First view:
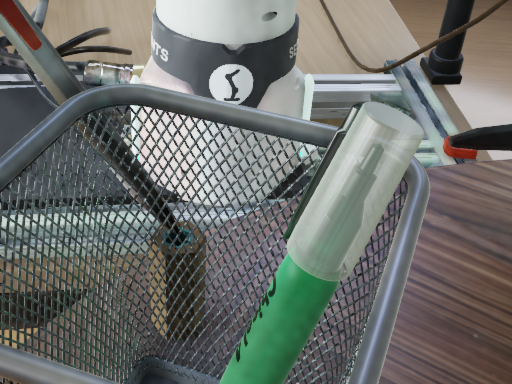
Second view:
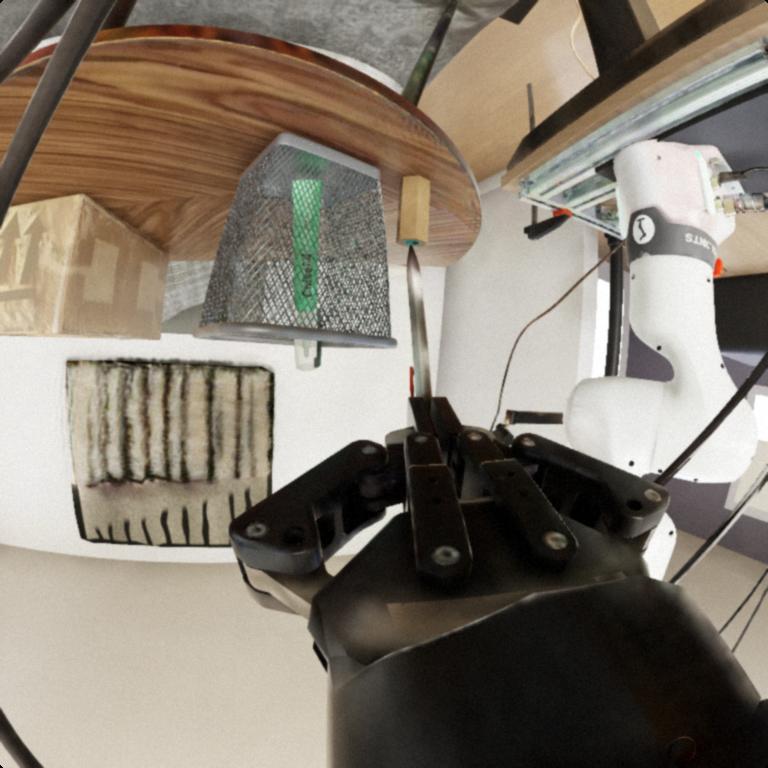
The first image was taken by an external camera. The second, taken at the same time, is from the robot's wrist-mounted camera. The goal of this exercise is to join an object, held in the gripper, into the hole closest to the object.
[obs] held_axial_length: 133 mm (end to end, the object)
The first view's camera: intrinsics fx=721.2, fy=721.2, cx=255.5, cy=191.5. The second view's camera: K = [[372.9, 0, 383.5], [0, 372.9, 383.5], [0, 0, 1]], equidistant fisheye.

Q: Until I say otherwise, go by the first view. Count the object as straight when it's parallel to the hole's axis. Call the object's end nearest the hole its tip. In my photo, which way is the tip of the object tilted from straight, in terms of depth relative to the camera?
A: Away from the camera
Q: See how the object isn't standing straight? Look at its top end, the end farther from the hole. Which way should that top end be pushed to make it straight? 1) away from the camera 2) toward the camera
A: 1
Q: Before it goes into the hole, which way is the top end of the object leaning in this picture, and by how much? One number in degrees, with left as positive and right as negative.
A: 29°
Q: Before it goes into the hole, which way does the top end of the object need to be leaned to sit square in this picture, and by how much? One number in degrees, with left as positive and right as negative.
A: -29°
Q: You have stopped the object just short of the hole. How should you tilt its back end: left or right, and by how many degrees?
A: Right, 29°
